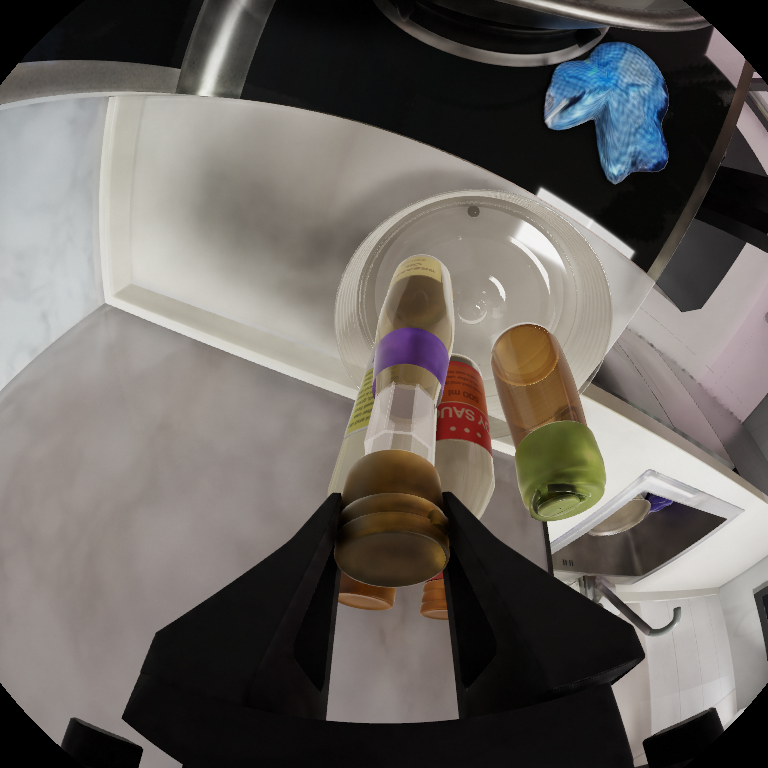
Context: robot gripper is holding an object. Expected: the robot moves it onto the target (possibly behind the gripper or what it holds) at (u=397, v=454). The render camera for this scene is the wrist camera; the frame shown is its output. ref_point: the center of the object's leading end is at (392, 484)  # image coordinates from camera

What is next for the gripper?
Tilt the object's rear end 6° left and 11° farther from the camera, pivoting on its leading end. Shift the object 3.2 mm farther from the camera. Then slide it straight on.
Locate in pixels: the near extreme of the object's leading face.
(397, 447)
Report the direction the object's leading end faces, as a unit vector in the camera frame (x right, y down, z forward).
[0.02, -0.46, 0.89]
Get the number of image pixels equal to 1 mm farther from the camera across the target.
1.6
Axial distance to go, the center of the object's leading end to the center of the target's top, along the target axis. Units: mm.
17.3 mm
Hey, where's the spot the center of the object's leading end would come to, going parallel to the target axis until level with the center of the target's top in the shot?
(398, 449)
